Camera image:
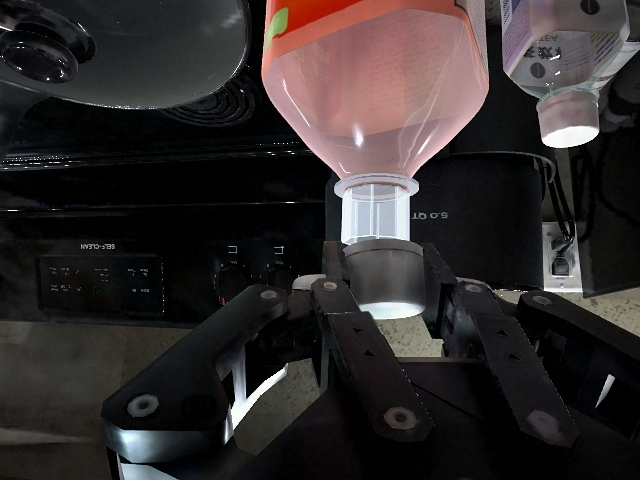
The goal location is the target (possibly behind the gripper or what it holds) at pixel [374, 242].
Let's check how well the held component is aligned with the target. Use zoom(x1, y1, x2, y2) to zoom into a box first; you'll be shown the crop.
zoom(290, 200, 430, 340)
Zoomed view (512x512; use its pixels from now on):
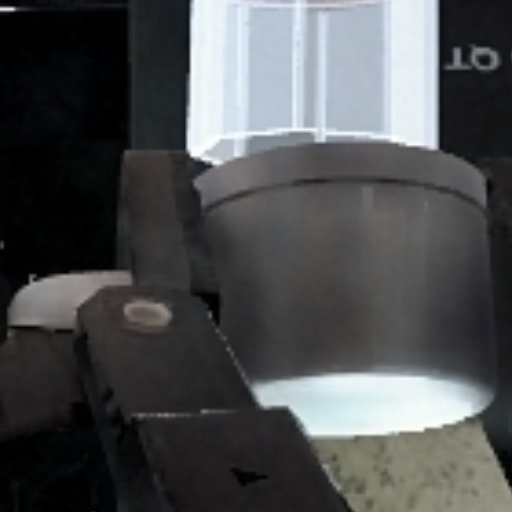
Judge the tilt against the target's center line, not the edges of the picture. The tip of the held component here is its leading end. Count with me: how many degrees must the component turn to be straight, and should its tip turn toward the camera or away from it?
11 degrees, toward the camera.
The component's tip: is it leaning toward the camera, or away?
away
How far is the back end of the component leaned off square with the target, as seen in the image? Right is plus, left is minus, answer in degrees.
4°
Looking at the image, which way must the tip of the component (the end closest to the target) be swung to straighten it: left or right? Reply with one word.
right
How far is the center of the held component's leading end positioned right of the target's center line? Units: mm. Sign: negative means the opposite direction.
2
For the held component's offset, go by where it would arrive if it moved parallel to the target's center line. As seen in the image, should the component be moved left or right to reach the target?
Left
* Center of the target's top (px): (308, 155)
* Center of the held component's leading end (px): (331, 192)
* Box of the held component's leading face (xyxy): [183, 134, 484, 240]
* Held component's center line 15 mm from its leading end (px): (340, 328)
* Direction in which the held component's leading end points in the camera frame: [0.00, -0.92, 0.39]
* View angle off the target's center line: 78°
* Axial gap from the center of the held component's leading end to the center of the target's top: 4 mm
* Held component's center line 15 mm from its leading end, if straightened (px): (330, 333)
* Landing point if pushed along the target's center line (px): (331, 156)
